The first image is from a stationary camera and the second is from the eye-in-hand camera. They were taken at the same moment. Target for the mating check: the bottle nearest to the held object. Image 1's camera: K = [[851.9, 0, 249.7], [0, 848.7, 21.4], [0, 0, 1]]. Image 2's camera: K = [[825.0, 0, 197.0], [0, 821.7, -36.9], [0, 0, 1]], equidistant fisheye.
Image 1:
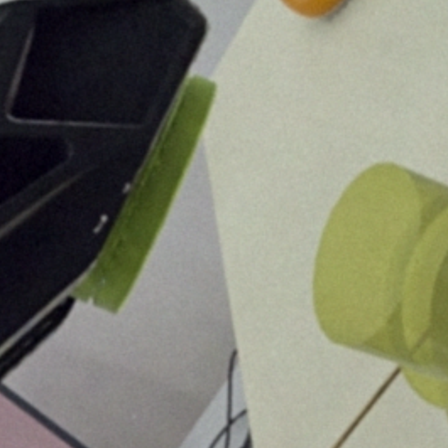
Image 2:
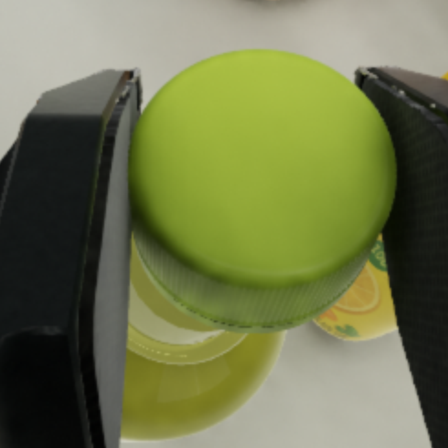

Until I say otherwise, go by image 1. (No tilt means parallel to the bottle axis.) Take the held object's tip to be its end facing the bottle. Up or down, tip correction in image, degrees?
Up 4°
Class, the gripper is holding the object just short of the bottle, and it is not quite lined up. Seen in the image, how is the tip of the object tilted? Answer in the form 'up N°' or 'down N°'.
down 4°
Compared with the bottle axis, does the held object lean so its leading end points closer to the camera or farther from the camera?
Closer
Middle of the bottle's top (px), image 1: (362, 250)
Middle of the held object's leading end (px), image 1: (169, 196)
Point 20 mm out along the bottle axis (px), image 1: (226, 201)
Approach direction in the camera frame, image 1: [0.87, 0.38, 0.31]
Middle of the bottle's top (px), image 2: (203, 255)
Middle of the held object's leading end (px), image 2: (252, 221)
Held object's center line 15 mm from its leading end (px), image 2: (262, 168)
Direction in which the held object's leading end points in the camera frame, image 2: [-0.01, 0.65, 0.76]
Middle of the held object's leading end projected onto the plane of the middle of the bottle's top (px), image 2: (199, 265)
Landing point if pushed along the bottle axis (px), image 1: (357, 263)
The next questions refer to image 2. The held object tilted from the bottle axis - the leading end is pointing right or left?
Right
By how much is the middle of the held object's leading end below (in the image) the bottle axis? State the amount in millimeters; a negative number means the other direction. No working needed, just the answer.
2
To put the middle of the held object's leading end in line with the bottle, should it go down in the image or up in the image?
Up
